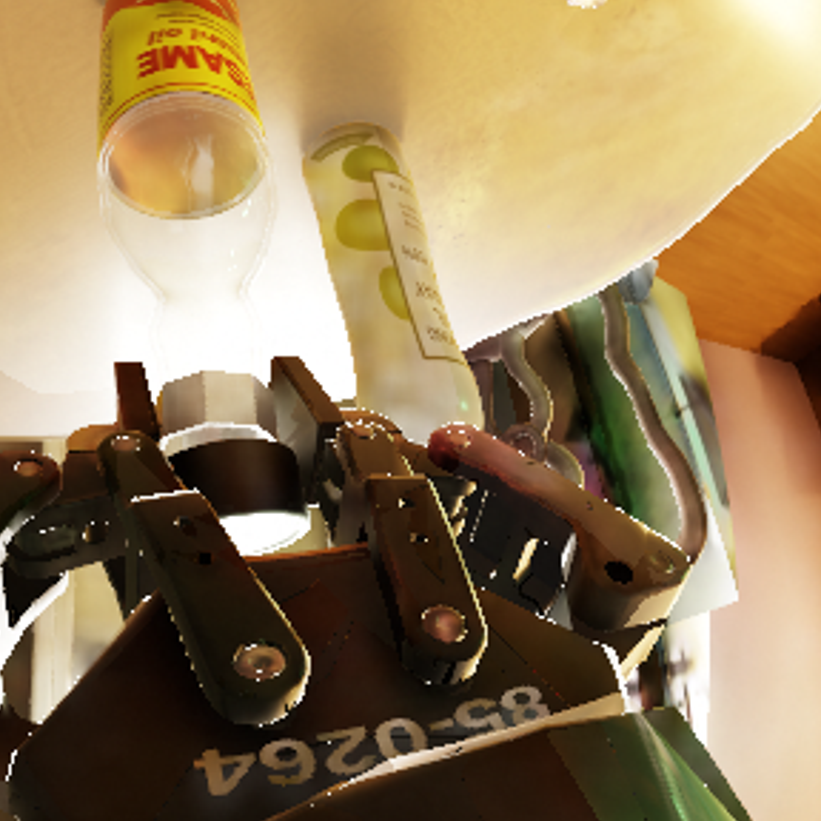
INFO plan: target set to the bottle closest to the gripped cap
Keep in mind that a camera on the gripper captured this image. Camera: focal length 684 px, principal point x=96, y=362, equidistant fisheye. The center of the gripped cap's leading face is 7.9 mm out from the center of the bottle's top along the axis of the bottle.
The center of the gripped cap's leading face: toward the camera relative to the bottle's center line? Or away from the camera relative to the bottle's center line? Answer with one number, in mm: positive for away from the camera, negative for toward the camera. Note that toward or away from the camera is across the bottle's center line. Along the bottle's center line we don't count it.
-6

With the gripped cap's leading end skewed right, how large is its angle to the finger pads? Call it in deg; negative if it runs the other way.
-1.0

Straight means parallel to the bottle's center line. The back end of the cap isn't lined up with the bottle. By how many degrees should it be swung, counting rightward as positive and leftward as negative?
-5.2°
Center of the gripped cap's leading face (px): x=220, y=470
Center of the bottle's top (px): x=216, y=449
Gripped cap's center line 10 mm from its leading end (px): x=227, y=511
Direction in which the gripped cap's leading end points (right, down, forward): [-0.07, -0.84, 0.54]
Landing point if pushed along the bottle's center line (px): x=218, y=438
